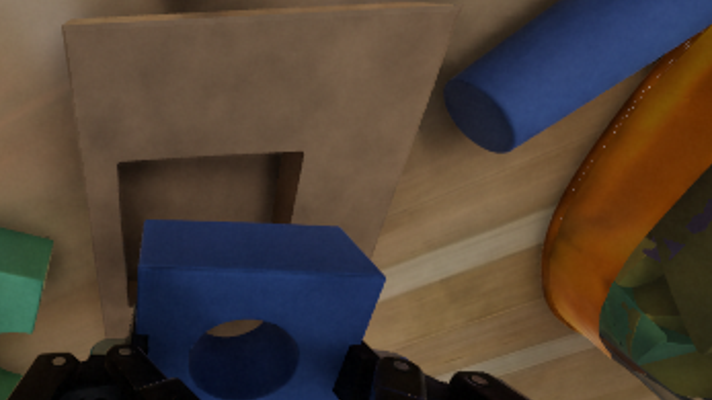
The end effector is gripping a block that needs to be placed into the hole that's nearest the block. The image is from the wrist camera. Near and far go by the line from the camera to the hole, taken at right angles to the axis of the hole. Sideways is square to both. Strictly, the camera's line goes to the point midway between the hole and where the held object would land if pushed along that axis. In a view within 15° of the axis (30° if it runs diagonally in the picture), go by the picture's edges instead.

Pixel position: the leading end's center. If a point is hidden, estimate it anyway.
(229, 302)

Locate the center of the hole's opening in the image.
(206, 238)

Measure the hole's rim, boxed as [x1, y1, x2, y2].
[115, 149, 305, 308]

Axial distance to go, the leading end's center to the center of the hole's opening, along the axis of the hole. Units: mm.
26 mm

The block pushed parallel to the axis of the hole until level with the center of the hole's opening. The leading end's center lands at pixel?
(216, 268)

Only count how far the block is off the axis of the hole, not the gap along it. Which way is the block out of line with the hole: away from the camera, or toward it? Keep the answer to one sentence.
It is out of line away from the camera.

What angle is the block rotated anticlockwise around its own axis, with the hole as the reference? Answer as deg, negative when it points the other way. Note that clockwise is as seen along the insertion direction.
-3

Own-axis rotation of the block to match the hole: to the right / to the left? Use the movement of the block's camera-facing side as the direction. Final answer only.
Left

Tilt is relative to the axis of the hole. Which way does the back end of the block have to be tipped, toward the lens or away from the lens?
Away from the lens

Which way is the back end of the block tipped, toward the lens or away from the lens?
Toward the lens

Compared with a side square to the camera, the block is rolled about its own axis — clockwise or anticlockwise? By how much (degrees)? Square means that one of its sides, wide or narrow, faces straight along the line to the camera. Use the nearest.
Clockwise, 18°
